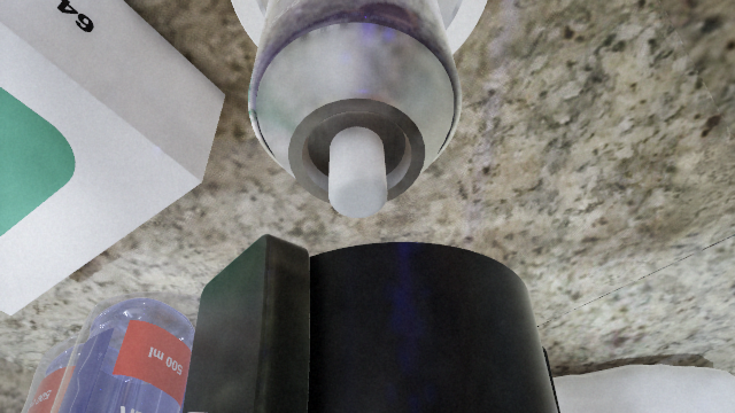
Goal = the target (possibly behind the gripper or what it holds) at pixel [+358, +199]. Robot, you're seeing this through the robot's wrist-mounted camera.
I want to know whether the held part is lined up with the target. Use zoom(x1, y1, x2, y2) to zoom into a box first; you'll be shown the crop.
zoom(220, 3, 630, 413)
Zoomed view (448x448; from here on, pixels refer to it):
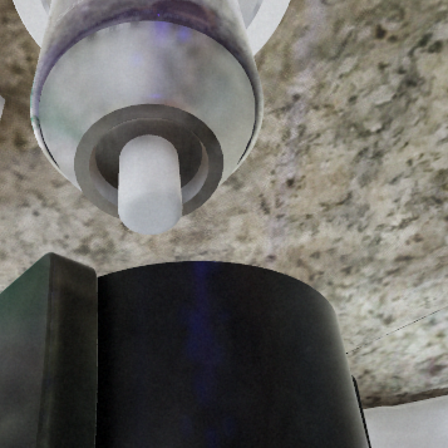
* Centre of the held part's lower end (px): (181, 347)
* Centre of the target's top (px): (150, 214)
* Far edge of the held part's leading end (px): (181, 406)
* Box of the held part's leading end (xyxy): [24, 259, 338, 406]
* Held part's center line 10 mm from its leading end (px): (185, 405)
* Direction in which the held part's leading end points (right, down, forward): [-0.05, -0.79, 0.61]
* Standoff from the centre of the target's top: 23.9 mm
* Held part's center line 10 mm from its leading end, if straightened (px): (184, 399)
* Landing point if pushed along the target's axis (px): (174, 246)
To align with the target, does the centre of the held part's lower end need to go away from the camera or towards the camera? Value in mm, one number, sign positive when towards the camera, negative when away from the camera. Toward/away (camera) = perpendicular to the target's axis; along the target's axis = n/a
8.4
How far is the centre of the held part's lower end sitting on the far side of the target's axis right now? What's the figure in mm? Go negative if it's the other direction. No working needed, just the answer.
8.4
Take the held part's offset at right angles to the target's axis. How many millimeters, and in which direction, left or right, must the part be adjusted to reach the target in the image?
4.2 mm, left
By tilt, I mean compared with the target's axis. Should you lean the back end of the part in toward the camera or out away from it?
toward
